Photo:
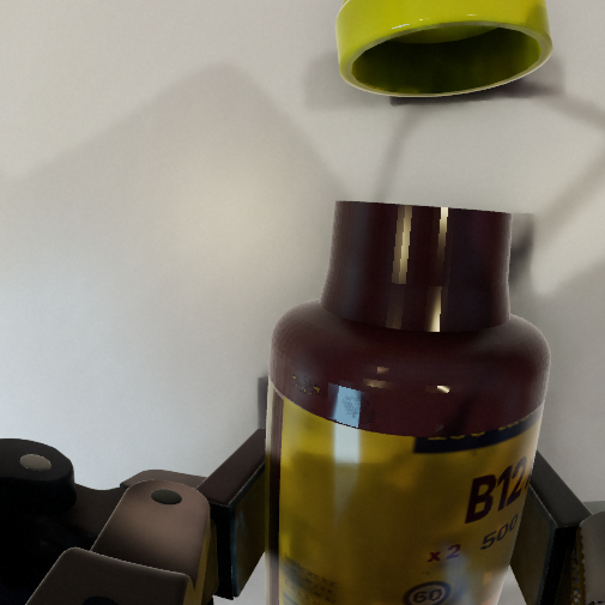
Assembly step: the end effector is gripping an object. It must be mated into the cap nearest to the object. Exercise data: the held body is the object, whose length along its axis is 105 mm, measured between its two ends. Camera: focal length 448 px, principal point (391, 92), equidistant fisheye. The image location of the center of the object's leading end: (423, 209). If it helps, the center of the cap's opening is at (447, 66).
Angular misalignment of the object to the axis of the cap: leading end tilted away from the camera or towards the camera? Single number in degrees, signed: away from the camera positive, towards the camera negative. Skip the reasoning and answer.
1
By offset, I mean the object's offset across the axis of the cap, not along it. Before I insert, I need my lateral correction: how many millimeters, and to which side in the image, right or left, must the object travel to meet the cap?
6.7 mm, right
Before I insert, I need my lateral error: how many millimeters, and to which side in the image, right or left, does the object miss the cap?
6.7 mm, left
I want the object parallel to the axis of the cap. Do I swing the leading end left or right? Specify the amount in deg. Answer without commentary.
left, 9 degrees
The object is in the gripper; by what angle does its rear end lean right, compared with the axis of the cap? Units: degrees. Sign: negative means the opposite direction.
-9
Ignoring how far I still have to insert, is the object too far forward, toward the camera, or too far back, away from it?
It's too far back.
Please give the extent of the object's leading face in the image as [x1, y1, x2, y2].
[335, 200, 512, 215]
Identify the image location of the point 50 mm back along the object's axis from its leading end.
(398, 464)
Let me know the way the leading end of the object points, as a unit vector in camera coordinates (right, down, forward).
[0.09, -0.95, 0.29]
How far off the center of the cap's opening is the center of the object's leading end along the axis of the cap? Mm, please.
25.6 mm
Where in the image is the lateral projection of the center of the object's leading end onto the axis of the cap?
(461, 206)
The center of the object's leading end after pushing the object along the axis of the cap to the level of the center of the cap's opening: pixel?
(411, 72)
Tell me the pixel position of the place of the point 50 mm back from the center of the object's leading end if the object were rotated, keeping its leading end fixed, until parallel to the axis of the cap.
(441, 463)
